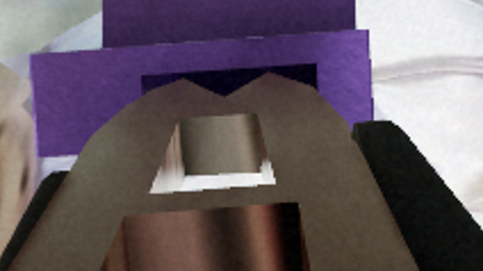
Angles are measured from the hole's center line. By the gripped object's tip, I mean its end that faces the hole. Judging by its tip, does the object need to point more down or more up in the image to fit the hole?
down
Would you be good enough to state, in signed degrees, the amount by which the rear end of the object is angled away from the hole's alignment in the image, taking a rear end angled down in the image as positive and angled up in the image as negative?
+6°
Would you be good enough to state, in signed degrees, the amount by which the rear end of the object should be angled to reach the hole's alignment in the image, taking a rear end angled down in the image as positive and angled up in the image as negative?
-6°
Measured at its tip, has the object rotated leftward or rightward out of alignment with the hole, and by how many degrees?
Leftward, 5°
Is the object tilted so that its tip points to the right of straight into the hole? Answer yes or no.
no
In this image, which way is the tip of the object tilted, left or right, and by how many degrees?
Left, 5 degrees
